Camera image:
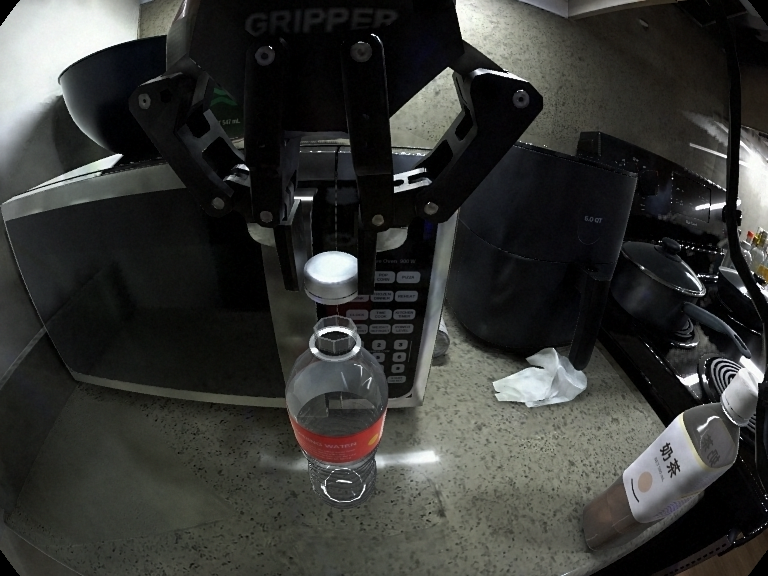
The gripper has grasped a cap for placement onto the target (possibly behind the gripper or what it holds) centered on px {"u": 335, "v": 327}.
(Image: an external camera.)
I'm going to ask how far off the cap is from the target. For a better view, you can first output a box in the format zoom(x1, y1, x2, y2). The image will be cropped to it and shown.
zoom(280, 250, 420, 390)
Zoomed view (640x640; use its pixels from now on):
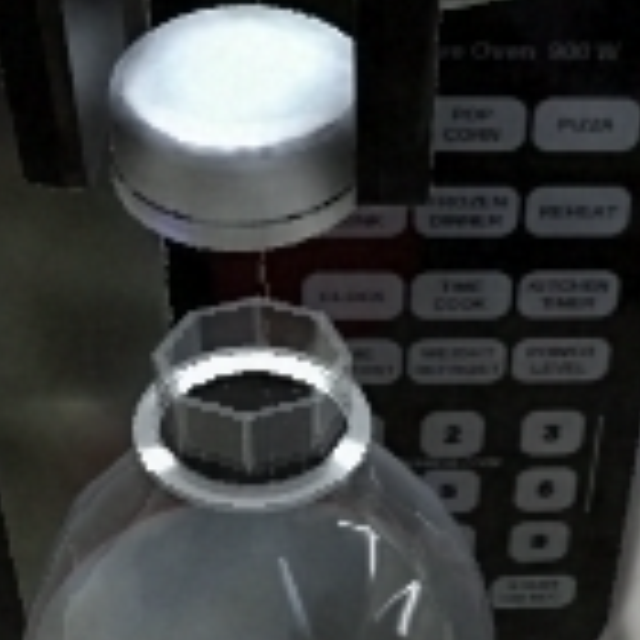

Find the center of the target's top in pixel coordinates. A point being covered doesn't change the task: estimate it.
(251, 354)

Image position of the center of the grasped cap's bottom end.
(243, 164)

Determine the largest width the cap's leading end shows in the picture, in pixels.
263 px

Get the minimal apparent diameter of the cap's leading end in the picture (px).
168 px

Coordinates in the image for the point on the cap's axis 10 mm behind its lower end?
(239, 87)

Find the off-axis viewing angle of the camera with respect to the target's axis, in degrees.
52°

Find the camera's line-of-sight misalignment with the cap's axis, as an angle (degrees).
51°

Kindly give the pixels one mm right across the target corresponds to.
8.6

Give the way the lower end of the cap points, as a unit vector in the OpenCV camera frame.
[-0.05, 0.77, 0.63]

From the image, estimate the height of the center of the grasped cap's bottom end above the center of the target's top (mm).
25.7 mm

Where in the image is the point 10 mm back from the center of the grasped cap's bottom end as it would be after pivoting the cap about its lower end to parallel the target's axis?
(241, 80)

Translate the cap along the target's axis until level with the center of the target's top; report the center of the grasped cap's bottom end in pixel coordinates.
(250, 355)

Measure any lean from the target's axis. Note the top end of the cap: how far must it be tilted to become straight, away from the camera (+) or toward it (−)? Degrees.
8°

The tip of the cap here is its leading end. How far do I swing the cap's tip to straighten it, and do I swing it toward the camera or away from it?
8°, toward the camera

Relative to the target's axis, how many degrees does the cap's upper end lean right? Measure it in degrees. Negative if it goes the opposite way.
-1
